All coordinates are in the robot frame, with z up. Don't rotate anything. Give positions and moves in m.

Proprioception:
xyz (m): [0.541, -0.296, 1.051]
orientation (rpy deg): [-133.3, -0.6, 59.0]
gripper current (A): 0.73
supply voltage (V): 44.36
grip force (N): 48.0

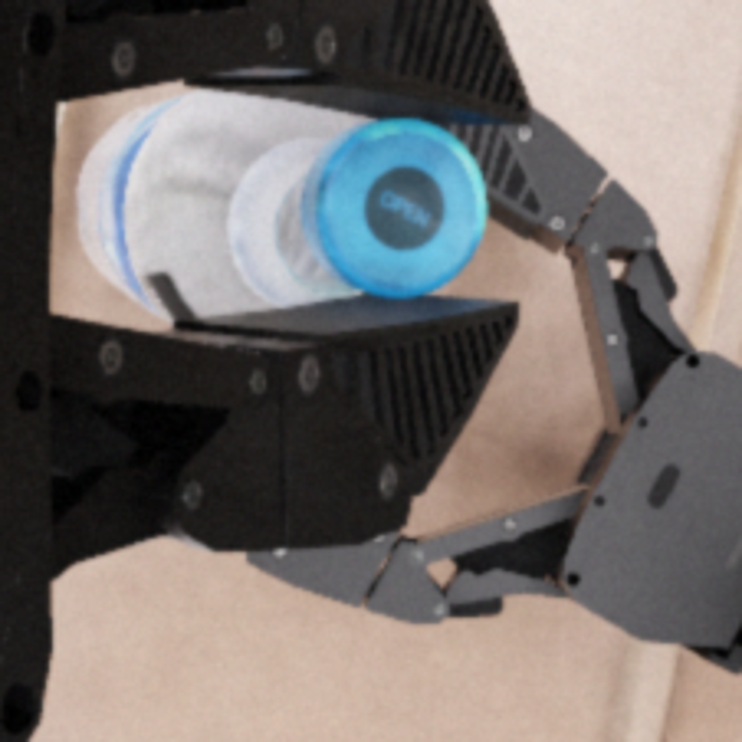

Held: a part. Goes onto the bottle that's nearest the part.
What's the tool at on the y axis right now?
-0.296
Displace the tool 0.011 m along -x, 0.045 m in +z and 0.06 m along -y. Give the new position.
[0.530, -0.356, 1.096]
